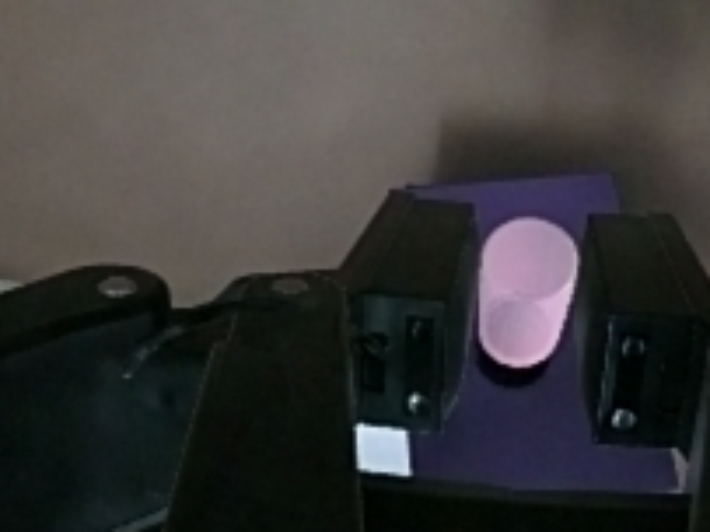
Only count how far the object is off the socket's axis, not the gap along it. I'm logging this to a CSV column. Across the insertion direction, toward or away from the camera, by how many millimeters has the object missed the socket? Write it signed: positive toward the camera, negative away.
2.4
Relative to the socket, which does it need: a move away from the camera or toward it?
away
